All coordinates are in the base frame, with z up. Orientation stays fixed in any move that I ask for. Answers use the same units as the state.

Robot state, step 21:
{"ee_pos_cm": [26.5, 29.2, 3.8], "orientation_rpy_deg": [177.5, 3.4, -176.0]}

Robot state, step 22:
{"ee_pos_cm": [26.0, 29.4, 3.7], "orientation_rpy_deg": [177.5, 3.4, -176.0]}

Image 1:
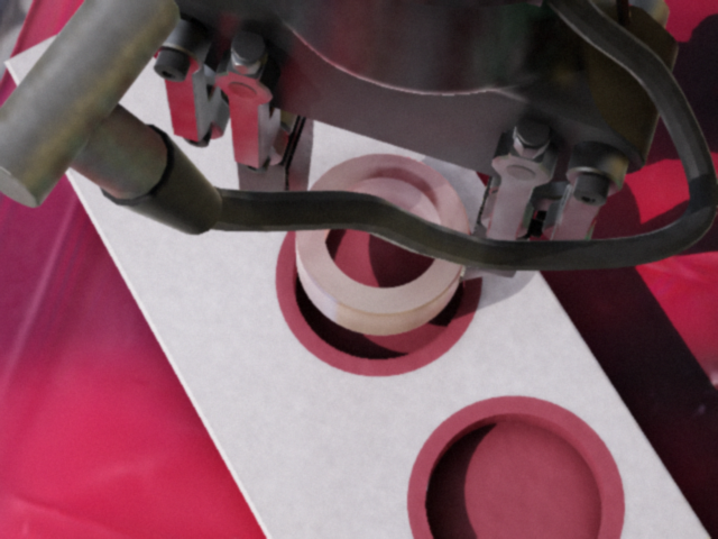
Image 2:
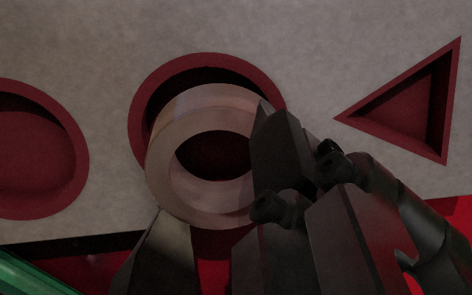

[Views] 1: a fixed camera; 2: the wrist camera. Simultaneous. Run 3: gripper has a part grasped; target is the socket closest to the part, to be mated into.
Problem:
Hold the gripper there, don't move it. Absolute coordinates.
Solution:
[26.0, 29.4, 3.7]
